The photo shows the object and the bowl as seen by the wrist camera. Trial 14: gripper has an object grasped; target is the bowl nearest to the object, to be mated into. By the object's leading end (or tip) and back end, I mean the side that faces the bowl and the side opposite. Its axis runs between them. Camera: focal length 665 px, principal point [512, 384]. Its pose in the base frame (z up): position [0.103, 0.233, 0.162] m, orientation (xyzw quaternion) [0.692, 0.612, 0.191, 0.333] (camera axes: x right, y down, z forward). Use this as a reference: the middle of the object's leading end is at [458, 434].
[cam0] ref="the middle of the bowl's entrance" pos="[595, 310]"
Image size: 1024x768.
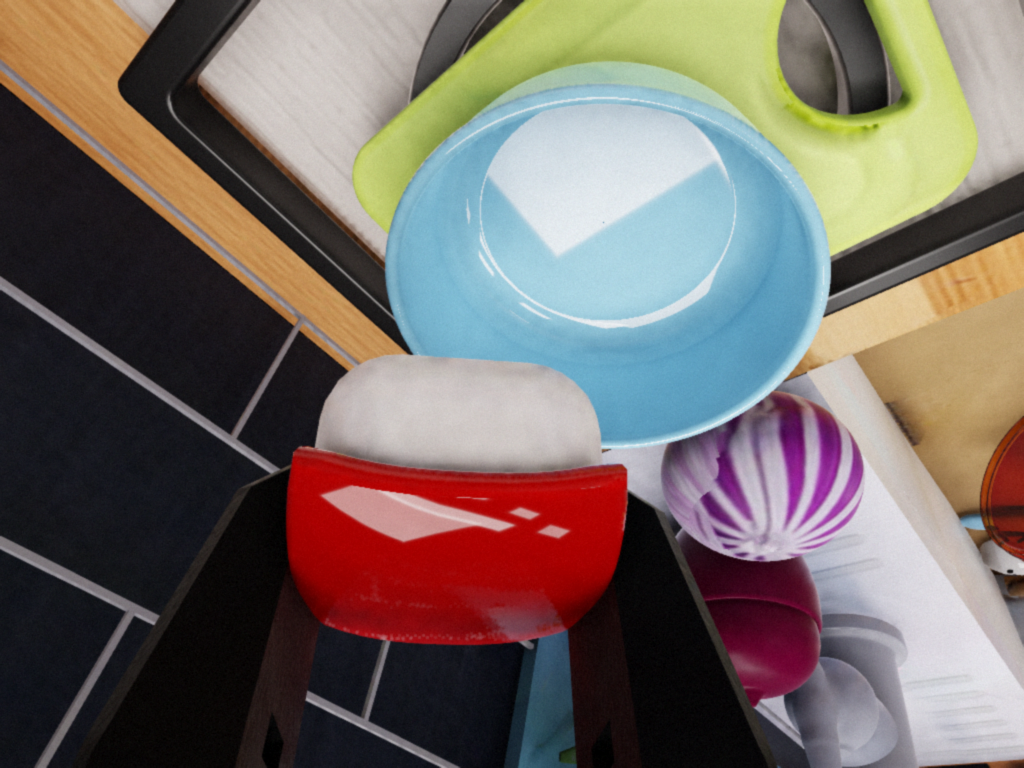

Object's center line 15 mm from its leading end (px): [453, 532]
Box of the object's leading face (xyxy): [361, 341, 569, 494]
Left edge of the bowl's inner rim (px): [394, 275]

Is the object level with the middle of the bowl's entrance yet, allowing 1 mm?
No
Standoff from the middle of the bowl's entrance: 31.1 mm
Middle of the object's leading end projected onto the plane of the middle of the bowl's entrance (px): [492, 306]

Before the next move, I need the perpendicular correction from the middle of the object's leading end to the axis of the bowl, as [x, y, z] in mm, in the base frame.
[2.2, 18.6, 0.0]

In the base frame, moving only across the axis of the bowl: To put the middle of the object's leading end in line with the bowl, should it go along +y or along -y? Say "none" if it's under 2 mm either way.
+y

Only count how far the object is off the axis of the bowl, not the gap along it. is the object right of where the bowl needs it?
no

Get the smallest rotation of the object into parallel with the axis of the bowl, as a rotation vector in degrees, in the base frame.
[5, -16, 0]

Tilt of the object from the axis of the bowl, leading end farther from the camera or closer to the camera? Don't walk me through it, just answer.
Closer

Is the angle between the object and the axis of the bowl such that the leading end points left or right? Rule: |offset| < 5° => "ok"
Left

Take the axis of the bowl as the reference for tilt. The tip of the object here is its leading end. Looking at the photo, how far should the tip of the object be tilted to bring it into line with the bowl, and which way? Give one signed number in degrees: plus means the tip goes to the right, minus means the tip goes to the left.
9°

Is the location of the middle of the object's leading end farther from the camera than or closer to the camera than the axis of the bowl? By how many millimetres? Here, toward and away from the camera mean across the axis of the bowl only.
3.2 mm farther

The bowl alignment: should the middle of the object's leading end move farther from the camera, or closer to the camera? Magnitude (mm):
3.2 mm closer

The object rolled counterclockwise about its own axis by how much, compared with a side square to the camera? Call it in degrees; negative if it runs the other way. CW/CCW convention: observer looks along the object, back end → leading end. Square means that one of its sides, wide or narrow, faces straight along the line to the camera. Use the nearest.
-1
